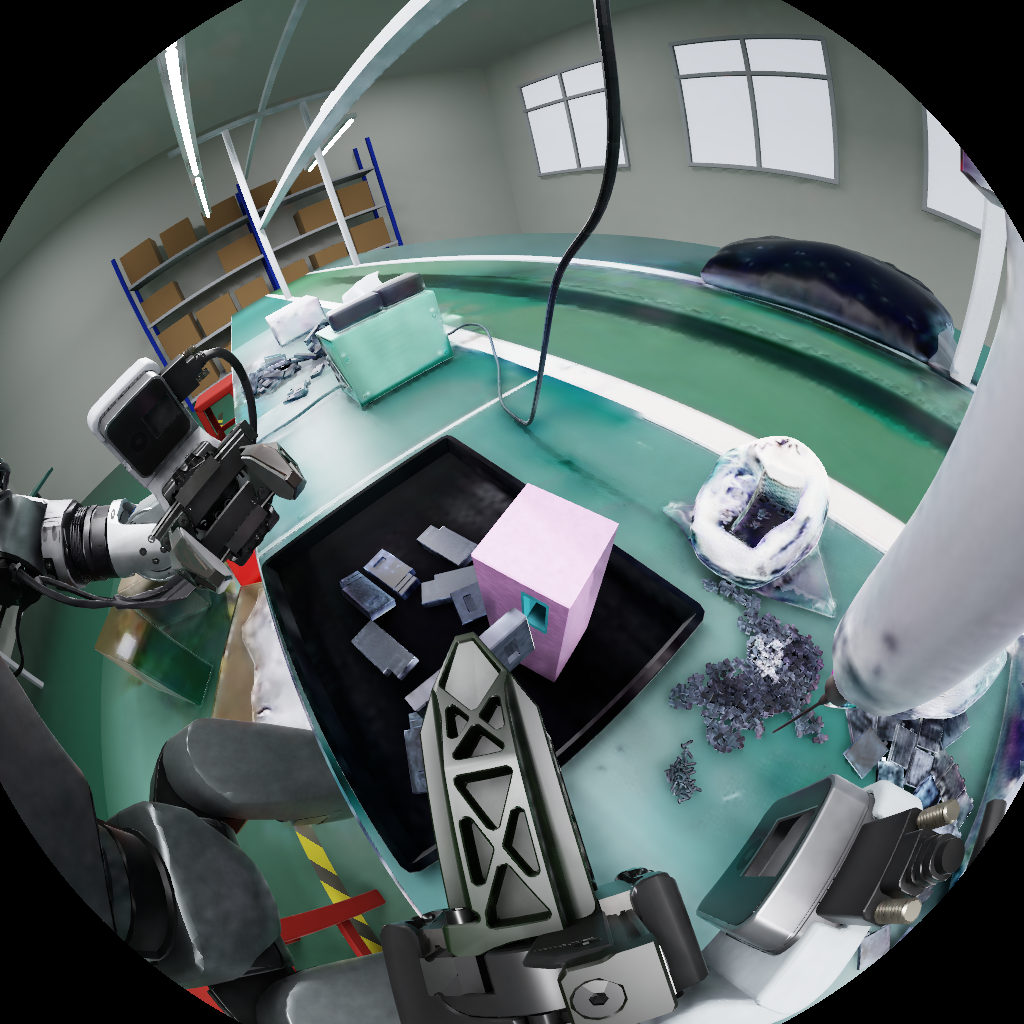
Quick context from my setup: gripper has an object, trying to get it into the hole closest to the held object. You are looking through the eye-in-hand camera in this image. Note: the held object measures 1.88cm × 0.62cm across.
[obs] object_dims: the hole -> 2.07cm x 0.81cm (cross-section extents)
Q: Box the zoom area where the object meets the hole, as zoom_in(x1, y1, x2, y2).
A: zoom_in(330, 530, 580, 780)
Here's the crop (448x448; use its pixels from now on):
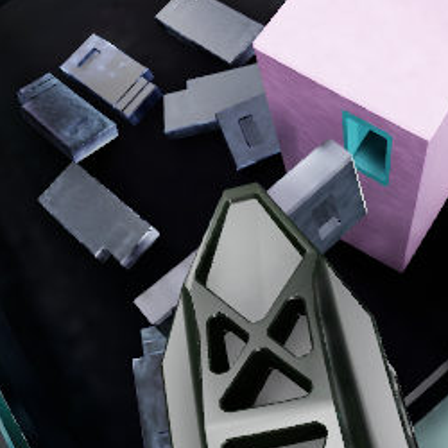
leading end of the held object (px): [349, 176]
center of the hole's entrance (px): [366, 151]
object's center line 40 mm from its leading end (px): [172, 329]
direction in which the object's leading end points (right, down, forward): [0.72, -0.54, 0.45]
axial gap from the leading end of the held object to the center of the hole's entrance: 7 mm
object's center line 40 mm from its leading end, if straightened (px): [216, 367]
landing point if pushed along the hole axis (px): [371, 143]

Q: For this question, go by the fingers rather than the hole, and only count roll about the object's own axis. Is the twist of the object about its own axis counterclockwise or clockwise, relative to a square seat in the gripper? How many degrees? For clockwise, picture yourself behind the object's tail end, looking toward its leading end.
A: counterclockwise, 3°

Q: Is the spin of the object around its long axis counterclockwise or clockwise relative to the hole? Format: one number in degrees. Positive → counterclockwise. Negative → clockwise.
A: 14

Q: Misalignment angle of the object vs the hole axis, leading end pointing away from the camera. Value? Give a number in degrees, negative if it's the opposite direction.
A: 1

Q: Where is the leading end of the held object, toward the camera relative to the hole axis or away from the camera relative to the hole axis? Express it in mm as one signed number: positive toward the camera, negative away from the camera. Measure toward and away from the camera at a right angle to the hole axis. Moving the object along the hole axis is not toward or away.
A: 5

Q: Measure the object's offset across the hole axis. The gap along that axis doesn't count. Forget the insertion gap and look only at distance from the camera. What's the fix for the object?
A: Move it away from the camera.

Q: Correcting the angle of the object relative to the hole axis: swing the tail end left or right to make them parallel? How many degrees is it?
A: right, 14°

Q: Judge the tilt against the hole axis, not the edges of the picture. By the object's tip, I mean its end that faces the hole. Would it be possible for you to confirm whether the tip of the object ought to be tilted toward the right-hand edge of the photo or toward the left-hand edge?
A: It ought to be tilted toward the left-hand edge.
